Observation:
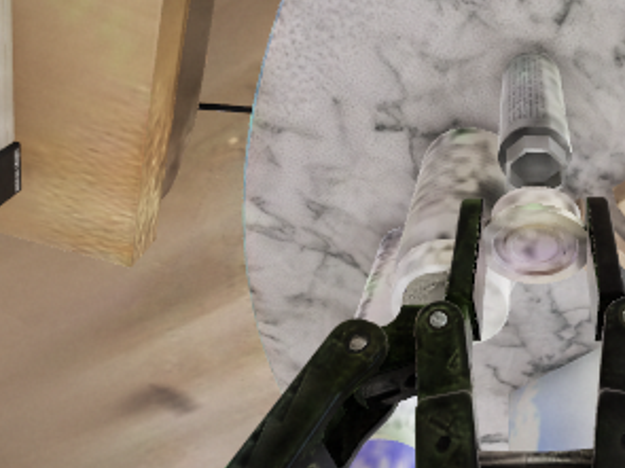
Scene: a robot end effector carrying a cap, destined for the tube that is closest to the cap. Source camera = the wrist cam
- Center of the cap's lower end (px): [536, 217]
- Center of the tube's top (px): [535, 174]
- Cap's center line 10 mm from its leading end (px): [535, 241]
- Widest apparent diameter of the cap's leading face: 89 px
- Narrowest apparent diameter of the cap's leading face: 60 px
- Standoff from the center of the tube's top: 26 mm
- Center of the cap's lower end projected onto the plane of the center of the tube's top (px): [534, 171]

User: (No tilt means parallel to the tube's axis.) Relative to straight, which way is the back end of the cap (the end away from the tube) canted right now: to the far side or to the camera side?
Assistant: Far side

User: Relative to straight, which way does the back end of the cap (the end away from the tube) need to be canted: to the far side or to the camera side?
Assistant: Camera side

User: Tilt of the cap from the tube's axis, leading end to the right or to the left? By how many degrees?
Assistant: 3° right
